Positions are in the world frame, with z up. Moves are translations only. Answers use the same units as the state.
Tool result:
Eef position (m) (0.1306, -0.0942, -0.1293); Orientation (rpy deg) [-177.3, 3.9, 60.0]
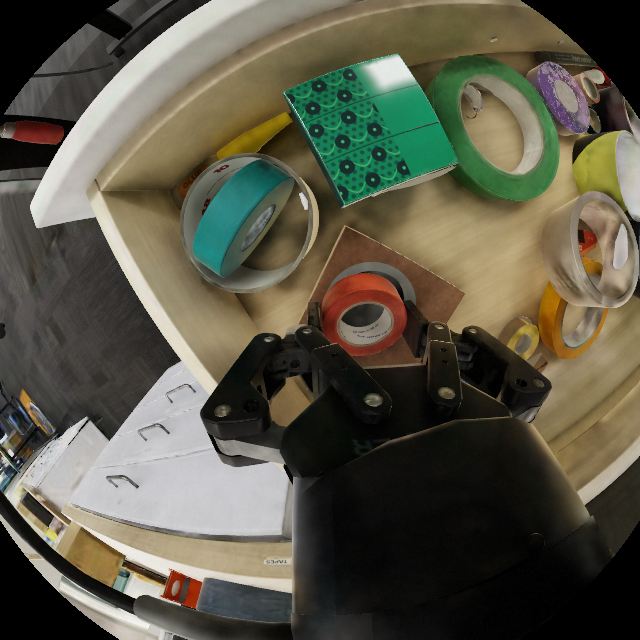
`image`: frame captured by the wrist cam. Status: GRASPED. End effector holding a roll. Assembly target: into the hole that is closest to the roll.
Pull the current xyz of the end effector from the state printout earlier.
(0.1306, -0.0942, -0.1293)
